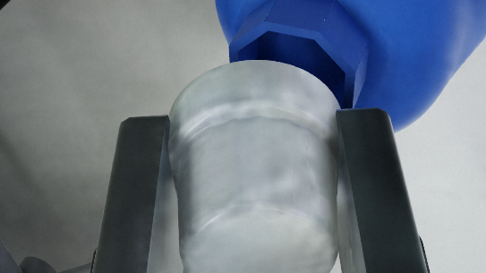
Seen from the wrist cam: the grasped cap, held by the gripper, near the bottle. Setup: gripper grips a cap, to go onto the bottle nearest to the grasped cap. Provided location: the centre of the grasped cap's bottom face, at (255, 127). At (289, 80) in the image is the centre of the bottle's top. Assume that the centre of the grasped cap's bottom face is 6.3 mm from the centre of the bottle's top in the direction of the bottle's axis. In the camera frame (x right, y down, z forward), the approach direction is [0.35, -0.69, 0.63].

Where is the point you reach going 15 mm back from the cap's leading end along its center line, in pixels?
(258, 207)

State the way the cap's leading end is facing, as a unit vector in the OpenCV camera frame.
[-0.02, -0.73, 0.69]

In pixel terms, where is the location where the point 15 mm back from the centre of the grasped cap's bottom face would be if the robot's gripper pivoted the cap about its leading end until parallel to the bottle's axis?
(215, 202)

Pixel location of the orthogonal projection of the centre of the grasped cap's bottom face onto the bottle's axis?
(275, 108)

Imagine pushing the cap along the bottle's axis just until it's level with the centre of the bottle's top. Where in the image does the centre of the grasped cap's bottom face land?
(269, 100)

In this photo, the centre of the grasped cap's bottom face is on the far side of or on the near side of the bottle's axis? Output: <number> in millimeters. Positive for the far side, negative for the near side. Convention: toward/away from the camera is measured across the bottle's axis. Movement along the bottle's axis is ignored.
5

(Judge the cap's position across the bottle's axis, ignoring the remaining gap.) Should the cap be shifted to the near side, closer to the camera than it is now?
Yes

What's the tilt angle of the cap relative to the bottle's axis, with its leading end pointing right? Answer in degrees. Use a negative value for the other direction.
-20.2

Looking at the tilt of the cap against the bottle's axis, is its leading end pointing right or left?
Left

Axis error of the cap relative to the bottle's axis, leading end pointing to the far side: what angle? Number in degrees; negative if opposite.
8.4

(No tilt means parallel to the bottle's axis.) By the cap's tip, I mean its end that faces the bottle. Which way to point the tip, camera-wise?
Toward the camera.
